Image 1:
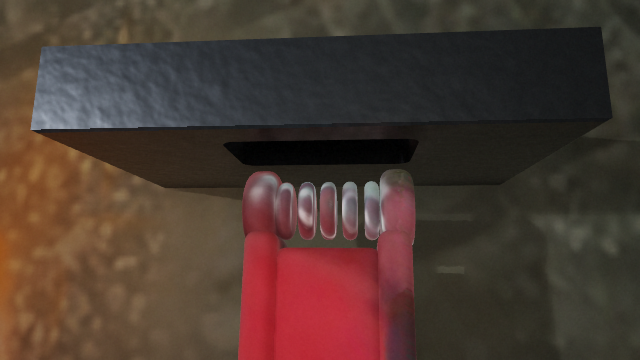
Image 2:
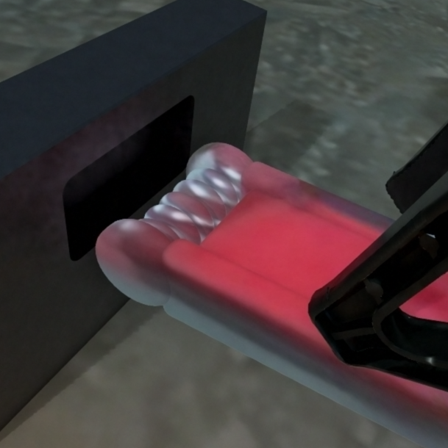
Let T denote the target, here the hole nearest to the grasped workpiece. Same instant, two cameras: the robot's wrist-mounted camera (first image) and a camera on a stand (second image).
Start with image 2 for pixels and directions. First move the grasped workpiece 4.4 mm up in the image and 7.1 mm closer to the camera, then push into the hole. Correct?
Not yet. Swing the grasped workpiece's rear end 2 degrees down in the image and 3 degrees farther from the camera, pivoting on its leading end. Then make that move, and push it straight in.
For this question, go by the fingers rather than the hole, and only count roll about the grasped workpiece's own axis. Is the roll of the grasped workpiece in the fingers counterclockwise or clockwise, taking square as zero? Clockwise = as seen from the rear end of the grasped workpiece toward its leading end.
counterclockwise
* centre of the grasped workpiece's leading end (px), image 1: (330, 171)
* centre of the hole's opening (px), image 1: (322, 153)
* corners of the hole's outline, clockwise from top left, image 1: (219, 142), (420, 138), (408, 163), (244, 165)
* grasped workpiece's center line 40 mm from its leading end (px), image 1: (328, 331)
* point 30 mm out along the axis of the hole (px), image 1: (321, 277)
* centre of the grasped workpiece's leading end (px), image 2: (150, 201)
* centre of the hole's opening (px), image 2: (137, 173)
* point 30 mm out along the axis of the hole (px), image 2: (249, 231)
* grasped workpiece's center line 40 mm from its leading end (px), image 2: (296, 270)
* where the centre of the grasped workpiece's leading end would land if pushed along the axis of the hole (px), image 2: (140, 196)
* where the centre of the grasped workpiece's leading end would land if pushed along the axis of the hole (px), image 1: (330, 161)
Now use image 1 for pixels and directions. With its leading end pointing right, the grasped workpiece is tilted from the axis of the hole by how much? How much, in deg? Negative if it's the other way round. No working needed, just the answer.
0
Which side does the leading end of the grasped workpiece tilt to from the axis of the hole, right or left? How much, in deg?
0 degrees
